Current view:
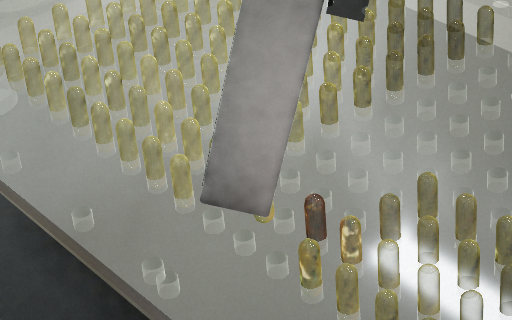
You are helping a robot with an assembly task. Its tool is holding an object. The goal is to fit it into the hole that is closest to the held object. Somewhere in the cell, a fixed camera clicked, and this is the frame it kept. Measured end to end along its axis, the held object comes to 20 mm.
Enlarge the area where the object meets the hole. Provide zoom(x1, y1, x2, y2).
zoom(210, 200, 310, 300)
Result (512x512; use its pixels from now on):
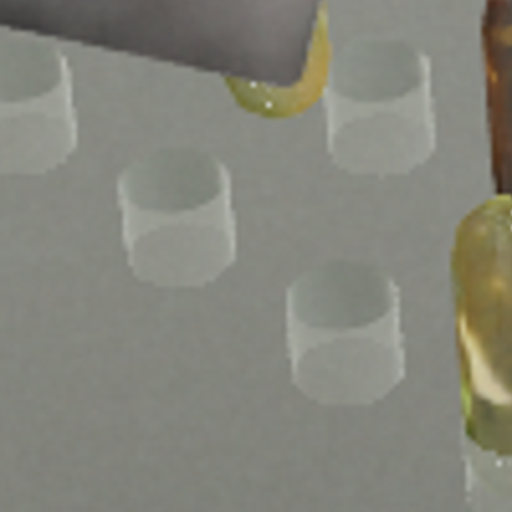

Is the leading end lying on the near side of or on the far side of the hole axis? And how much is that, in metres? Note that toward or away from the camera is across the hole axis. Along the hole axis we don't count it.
far side, 0.0006 m
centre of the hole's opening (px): [341, 296]
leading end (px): [282, 109]
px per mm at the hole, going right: 17.7
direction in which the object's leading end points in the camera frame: [0.11, 0.83, 0.54]
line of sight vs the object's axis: 54°

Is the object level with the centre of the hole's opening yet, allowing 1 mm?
no
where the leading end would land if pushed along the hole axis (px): [299, 293]
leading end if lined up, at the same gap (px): [324, 112]
